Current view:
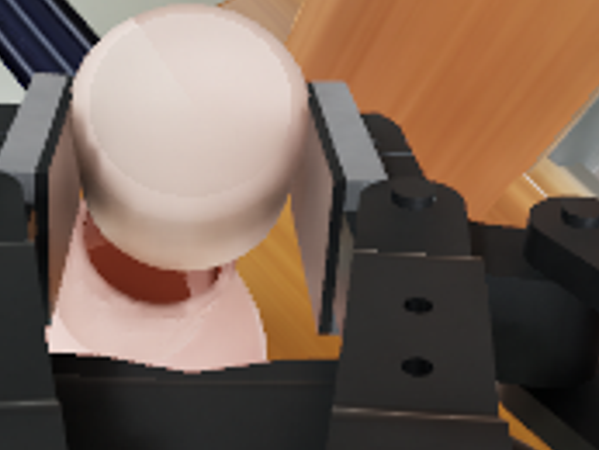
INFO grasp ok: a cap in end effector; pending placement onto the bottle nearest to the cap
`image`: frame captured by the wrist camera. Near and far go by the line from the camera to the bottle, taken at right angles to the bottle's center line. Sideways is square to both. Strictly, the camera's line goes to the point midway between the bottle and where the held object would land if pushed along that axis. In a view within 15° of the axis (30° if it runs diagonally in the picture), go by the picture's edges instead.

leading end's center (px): [185, 170]
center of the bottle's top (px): [156, 237]
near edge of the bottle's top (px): [123, 306]
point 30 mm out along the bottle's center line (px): [197, 149]
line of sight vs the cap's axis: 20 deg
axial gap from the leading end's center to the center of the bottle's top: 21 mm
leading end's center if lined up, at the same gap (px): [183, 177]
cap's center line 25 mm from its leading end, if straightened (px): [225, 80]
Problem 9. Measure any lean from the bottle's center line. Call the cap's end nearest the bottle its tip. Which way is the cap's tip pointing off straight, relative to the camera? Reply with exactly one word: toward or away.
away
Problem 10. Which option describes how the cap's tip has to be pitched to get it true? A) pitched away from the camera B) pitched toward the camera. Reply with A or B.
B
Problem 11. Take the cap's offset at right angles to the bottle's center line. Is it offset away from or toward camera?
Away
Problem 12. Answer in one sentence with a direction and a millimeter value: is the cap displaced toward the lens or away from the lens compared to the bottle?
It is displaced 1 mm away from the lens.
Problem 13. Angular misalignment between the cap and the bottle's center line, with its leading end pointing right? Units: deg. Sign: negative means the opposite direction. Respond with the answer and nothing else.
7
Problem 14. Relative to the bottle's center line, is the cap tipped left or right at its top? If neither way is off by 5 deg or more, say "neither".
left
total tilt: 16 deg
